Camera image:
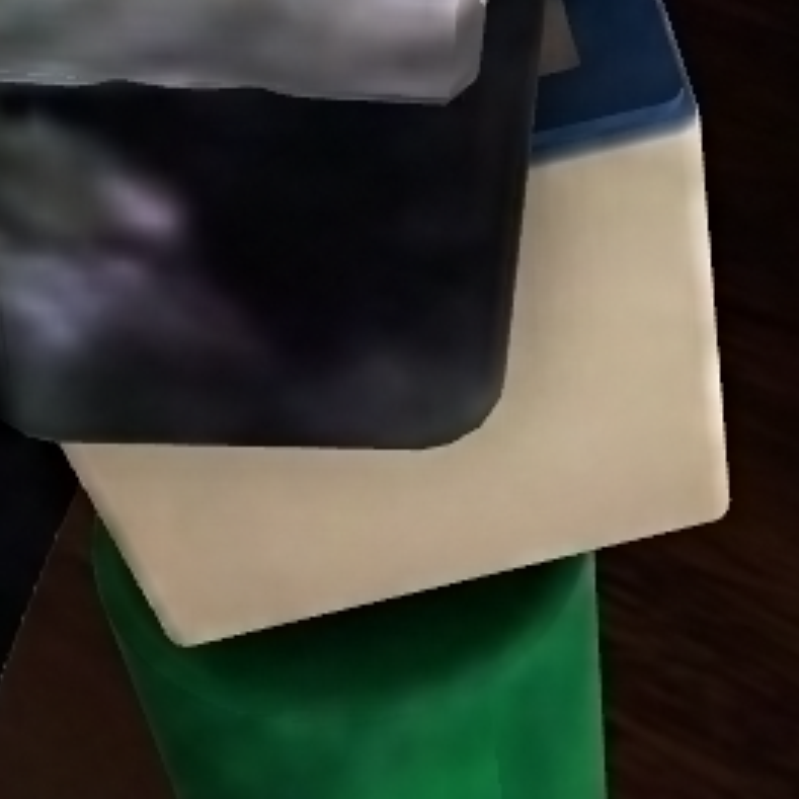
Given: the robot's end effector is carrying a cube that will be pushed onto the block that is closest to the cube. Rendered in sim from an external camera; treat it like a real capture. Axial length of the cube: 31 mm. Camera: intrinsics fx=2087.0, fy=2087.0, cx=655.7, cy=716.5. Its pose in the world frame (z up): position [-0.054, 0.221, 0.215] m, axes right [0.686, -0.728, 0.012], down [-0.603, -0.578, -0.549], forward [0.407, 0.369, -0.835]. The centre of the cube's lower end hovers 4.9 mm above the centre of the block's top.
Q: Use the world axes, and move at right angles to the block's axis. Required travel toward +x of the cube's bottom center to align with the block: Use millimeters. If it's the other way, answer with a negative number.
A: -6.9
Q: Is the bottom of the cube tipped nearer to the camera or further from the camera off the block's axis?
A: Further
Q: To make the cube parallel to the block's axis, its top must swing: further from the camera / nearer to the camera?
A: Further
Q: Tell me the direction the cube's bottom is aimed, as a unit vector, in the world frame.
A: [0.13, 0.00, -0.99]
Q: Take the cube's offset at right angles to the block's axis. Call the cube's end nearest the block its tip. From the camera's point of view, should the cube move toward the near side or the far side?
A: Toward the near side.
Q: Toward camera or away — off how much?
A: 5.2 mm away from the camera.
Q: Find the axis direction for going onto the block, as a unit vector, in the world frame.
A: [0.00, 0.00, -1.00]
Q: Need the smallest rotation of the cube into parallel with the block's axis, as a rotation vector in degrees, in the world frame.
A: [0, 7, 0]
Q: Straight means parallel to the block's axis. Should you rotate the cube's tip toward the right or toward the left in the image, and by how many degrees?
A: Toward the left, 6°
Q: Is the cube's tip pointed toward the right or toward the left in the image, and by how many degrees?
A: Toward the right, 6°
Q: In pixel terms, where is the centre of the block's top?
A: [342, 504]
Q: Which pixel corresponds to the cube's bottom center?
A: [406, 367]
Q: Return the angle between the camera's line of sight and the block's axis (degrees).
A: 40°
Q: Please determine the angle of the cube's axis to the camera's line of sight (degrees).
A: 39°
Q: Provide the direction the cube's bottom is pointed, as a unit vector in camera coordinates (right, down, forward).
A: [0.08, 0.46, 0.88]
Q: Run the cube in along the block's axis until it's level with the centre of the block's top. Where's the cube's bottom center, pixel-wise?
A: [414, 425]
